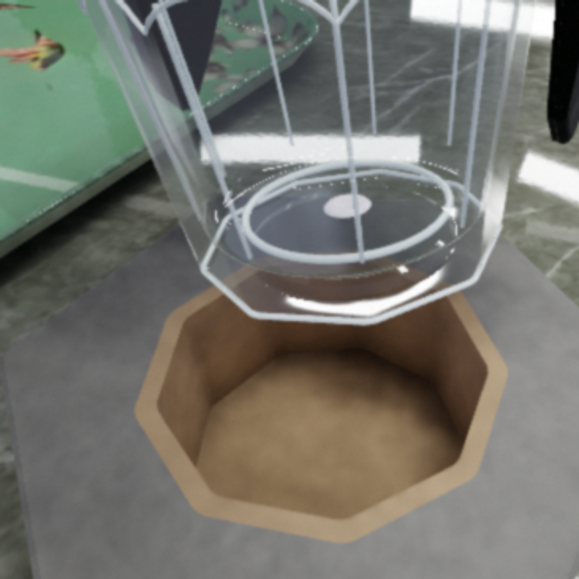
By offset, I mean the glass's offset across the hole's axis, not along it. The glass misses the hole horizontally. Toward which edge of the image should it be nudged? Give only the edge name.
left
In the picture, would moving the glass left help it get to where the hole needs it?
Yes
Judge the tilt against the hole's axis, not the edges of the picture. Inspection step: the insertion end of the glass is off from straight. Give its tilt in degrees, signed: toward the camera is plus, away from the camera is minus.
10°
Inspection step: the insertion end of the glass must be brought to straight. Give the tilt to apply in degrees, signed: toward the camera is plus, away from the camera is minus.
-10°
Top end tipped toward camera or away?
away
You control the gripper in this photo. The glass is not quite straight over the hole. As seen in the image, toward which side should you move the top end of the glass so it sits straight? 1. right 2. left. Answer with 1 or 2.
1
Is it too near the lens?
No
